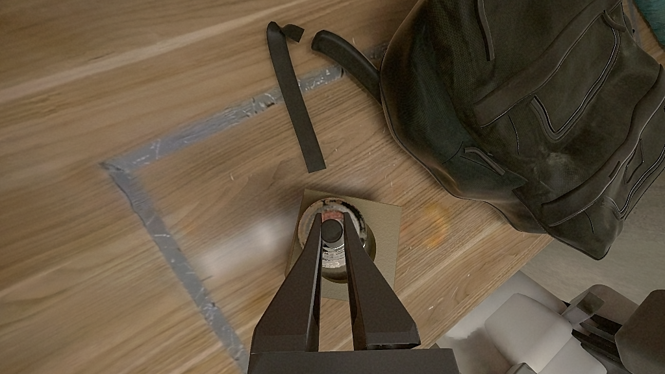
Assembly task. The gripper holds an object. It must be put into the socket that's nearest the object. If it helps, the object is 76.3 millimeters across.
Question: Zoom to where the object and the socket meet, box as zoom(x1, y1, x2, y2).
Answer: zoom(220, 140, 390, 310)
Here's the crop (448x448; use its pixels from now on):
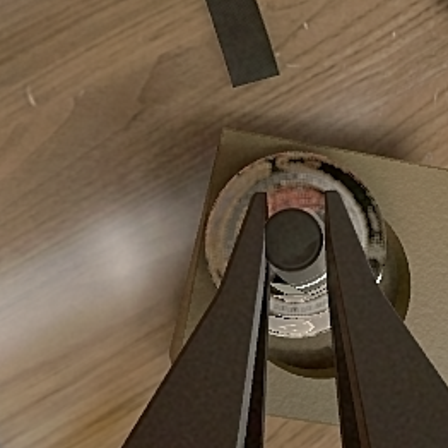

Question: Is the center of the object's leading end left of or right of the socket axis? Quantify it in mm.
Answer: 12.7 mm left

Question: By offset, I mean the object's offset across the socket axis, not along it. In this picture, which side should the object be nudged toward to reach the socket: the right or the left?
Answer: It should be nudged toward the right.

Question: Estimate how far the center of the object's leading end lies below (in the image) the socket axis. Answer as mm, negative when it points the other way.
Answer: -17.1

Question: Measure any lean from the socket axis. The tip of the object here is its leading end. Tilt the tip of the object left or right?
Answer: Left

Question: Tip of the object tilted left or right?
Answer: Right

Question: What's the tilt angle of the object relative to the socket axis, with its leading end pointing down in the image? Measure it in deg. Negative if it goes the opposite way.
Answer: -1

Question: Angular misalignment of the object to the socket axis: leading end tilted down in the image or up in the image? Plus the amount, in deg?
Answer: 1 degree up

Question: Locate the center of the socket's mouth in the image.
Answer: (322, 282)

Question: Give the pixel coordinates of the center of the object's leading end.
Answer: (295, 241)

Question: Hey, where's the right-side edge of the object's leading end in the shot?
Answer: (386, 241)

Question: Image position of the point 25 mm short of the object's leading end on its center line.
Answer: (295, 241)

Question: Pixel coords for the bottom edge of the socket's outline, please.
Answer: (323, 379)

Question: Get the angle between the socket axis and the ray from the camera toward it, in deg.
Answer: 9

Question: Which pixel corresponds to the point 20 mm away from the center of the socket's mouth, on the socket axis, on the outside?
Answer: (330, 284)

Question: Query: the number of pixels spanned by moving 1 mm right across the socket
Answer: 2.3

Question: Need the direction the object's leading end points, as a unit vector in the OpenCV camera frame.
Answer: [0.01, 0.19, 0.98]

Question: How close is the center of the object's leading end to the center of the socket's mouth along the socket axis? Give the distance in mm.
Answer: Can't tell exactly when looking along the axis: roughly 2 to 30 mm. A look from the side would settle it.

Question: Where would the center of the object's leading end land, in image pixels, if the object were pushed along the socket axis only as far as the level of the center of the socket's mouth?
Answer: (293, 242)
